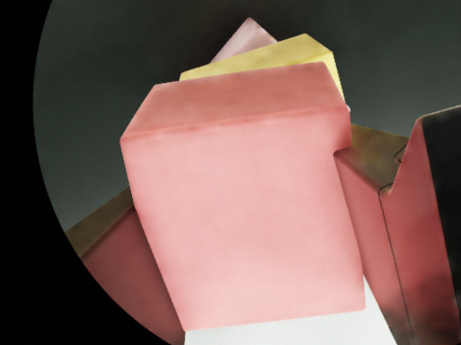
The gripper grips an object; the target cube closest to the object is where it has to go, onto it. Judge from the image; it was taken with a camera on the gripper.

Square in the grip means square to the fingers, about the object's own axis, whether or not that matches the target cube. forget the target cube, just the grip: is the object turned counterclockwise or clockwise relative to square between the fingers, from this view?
clockwise

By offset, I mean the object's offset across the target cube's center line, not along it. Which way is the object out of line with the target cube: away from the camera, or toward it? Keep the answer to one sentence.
It is out of line toward the camera.

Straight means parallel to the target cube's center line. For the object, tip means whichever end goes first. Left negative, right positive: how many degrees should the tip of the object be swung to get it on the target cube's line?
-5.0°

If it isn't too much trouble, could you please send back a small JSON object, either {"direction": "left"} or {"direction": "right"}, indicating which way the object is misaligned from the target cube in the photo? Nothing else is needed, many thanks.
{"direction": "left"}

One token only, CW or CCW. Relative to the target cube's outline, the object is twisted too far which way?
CW

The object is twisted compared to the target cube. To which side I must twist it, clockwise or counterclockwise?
Counterclockwise

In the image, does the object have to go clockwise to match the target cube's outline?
No.

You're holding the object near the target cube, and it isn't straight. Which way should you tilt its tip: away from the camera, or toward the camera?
away

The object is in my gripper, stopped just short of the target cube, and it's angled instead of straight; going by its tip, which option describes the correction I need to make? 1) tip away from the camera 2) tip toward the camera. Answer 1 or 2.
1
